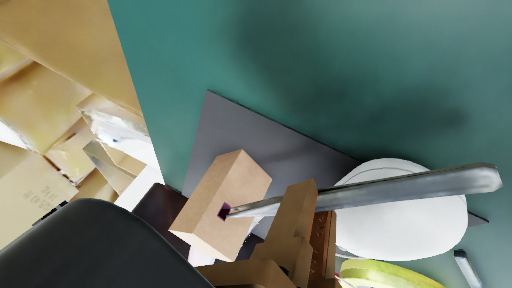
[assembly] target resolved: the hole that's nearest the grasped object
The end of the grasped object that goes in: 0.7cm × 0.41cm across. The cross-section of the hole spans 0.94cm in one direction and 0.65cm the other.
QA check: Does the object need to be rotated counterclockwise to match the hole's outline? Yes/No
Yes
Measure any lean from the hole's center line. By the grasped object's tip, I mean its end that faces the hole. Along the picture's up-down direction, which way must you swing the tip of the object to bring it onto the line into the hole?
Upward
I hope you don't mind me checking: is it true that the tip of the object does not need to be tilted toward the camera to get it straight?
Yes
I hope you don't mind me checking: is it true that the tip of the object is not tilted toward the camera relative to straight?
No
